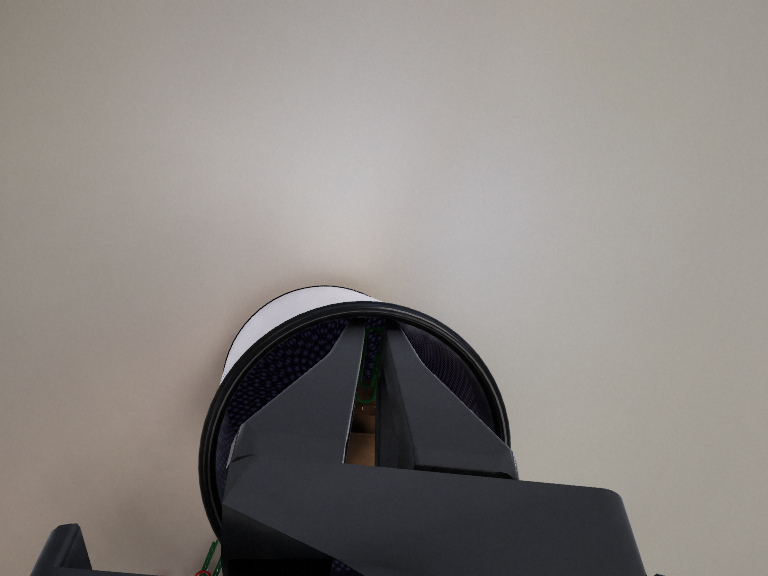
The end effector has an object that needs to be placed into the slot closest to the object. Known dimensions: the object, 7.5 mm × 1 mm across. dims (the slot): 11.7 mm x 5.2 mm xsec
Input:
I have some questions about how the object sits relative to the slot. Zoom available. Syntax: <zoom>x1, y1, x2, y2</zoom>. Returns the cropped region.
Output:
<zoom>300, 290, 440, 430</zoom>
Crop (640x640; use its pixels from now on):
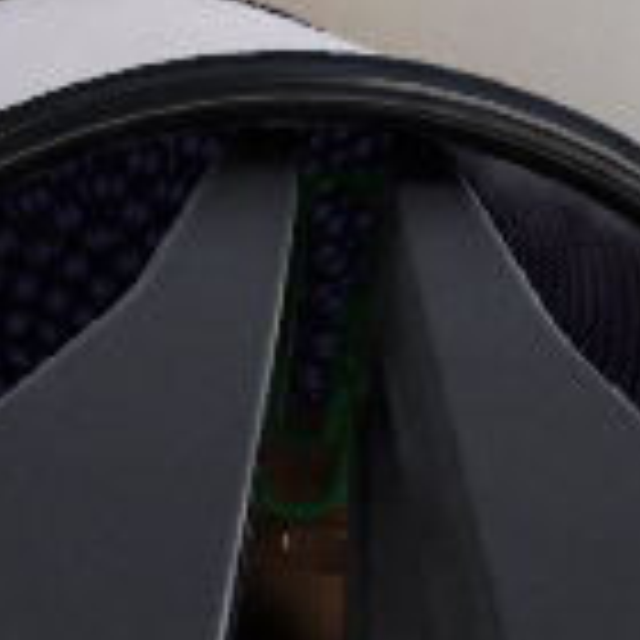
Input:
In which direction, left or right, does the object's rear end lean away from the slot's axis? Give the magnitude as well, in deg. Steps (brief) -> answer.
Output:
Leading end at [290, 518]
20 mm back along its center line: [323, 264]
If it were straight, that would be at [317, 261]
The difference has a component of 6.8 px right
At about 15.21 px/mm, that's 6.8 / 15.21 = 0.4 mm
Its rear end leans asin(0.4 / 20) = 1° that way, so its leading end points left
=> 1° right
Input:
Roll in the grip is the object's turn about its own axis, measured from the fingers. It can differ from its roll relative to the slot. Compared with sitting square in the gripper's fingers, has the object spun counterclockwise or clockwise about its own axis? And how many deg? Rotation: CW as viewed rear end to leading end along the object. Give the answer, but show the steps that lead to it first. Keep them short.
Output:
Across its leading end, its midline runs from [248, 511] to [332, 524]
Square in the fingers, that would run from [248, 513] to [332, 522]
So it's rolled about 6° clockwise
=> 6° clockwise
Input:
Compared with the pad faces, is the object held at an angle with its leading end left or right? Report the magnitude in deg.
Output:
0°
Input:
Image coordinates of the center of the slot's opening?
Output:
[365, 554]
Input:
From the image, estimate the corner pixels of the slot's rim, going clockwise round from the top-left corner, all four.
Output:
[280, 527], [448, 538], [452, 582], [280, 571]
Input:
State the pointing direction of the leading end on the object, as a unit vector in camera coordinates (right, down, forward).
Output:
[-0.12, 0.91, 0.40]
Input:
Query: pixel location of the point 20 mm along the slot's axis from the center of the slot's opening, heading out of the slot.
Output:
[395, 301]
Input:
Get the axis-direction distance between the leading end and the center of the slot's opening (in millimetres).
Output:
2.4
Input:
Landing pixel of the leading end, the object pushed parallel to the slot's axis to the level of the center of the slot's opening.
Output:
[287, 547]
